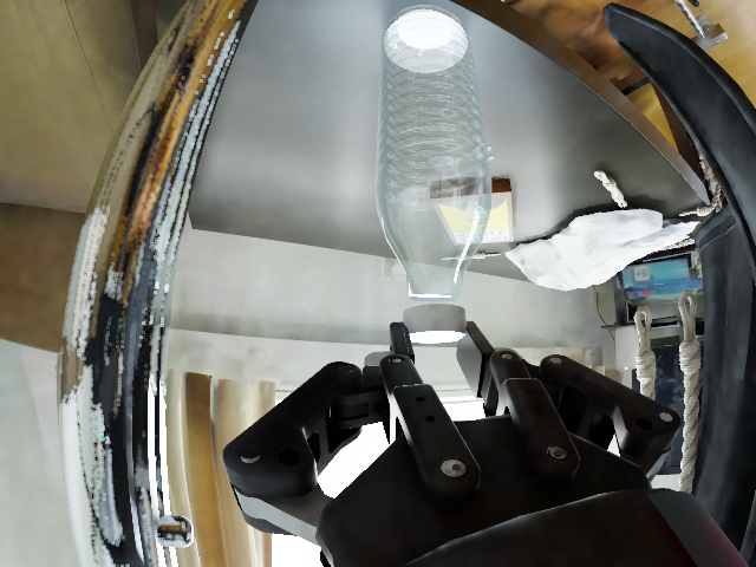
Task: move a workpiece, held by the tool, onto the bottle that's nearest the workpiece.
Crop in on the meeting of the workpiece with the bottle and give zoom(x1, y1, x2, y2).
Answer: zoom(380, 250, 500, 370)
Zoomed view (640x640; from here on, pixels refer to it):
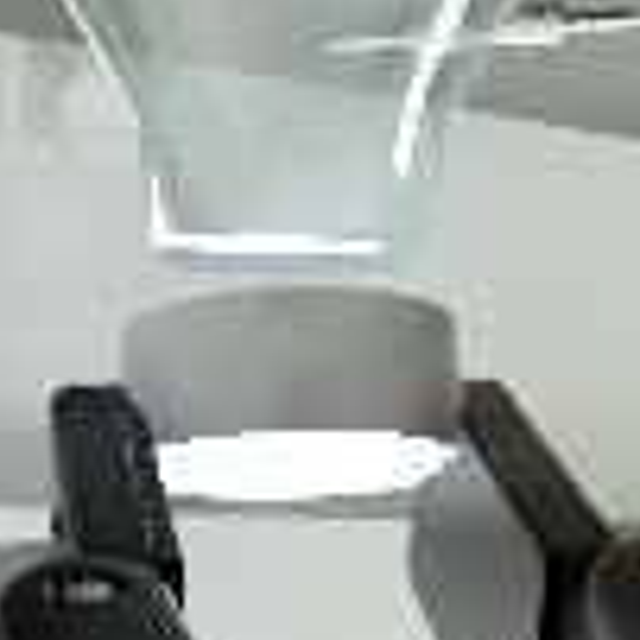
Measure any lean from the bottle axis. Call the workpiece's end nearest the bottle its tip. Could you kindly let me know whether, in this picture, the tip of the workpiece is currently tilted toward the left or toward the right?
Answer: The tip is tilted toward the left.
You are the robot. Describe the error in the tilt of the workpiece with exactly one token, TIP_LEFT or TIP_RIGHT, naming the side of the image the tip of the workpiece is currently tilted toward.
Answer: TIP_LEFT
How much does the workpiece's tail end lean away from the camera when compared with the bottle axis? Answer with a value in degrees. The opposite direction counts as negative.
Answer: -6.5
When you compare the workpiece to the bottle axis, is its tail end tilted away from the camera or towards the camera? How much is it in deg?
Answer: 6.5° towards
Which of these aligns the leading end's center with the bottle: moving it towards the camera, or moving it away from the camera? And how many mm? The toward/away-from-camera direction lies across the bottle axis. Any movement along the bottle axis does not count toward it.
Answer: Can't tell exactly from this view: probably between 7.0 mm towards and 6.0 mm away. I'd look again from closer, or from another side.
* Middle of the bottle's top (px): (293, 252)
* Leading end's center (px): (289, 333)
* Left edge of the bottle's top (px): (149, 252)
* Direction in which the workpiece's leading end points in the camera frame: [0.02, -0.94, 0.33]
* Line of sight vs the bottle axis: 79.5°
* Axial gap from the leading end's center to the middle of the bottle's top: 7.1 mm
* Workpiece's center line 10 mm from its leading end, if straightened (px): (288, 447)
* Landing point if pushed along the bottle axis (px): (289, 252)
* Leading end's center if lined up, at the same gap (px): (293, 332)
